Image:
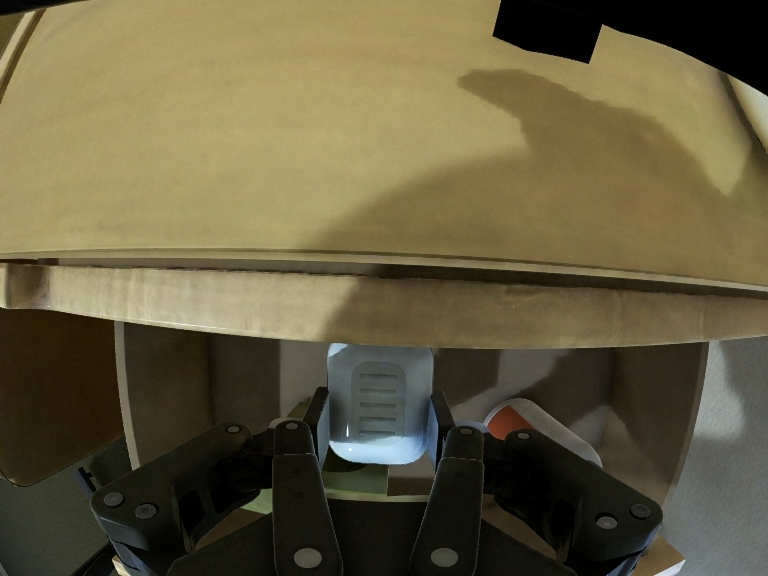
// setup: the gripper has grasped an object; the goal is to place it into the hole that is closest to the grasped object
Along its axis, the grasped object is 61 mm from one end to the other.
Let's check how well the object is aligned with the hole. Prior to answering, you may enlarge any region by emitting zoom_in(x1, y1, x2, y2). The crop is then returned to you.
zoom_in(210, 200, 550, 540)
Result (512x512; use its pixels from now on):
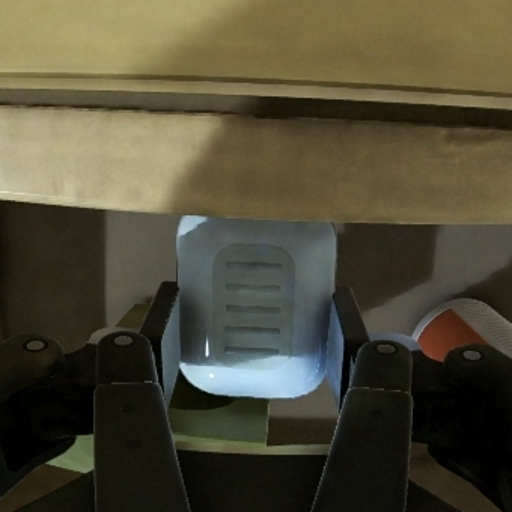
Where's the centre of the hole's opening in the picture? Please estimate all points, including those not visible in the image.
(163, 388)
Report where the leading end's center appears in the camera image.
(252, 395)
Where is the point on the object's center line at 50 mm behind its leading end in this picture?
(256, 233)
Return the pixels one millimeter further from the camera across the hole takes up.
1.5
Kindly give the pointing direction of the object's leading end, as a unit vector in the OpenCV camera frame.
[-0.03, 1.00, -0.08]
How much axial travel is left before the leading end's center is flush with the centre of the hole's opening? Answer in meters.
0.0038 m
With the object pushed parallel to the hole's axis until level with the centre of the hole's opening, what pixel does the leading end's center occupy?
(252, 405)
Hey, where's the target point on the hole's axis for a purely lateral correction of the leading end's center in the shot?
(163, 378)
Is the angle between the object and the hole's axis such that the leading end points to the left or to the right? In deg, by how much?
Right, 1.0°
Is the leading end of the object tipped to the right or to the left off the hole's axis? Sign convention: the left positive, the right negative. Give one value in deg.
-1.0
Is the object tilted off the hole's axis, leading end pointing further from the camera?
No
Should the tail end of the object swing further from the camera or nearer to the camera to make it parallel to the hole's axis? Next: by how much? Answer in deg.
Nearer, 4.1°
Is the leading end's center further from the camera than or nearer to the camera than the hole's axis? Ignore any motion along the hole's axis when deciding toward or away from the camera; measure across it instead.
Nearer
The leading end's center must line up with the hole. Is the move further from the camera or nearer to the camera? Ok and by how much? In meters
Further, 0.0093 m
